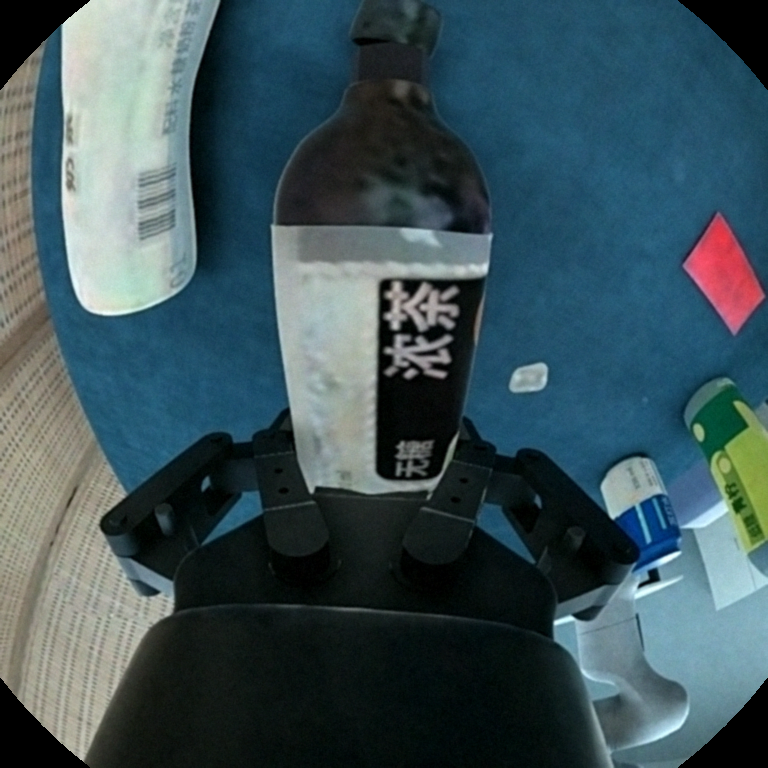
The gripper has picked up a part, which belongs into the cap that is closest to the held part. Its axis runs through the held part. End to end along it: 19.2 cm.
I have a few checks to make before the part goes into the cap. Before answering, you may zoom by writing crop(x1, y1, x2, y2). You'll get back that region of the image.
crop(140, 0, 560, 420)
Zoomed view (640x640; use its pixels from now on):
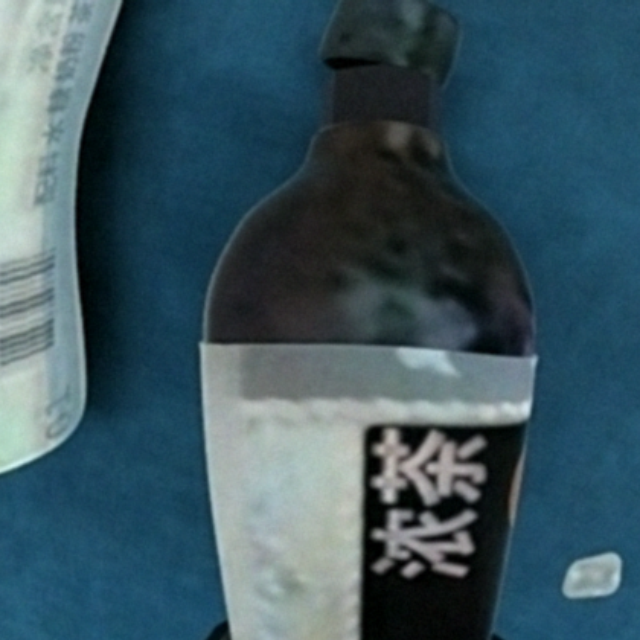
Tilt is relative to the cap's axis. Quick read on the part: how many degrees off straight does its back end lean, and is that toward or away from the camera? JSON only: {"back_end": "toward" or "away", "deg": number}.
{"back_end": "toward", "deg": 13}
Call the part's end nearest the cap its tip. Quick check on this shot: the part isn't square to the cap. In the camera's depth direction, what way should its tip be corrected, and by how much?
Toward the camera, 13°
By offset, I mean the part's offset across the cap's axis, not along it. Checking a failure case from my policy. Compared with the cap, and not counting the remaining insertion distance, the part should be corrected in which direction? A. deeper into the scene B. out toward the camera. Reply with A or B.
A
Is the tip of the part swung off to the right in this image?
No.
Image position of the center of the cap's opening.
[380, 74]
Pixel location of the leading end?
[382, 86]
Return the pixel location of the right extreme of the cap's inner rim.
[435, 89]
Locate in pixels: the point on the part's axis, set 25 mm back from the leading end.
[376, 197]
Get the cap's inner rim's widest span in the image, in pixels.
114
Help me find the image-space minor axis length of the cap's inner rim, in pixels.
23
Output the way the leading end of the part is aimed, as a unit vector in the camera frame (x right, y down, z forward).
[0.04, -0.84, -0.53]
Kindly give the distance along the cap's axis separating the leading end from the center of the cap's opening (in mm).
5.9
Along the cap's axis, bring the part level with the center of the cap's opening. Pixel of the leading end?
[390, 62]
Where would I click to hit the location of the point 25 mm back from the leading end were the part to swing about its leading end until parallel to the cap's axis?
[347, 195]
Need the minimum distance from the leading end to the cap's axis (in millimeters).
13.8
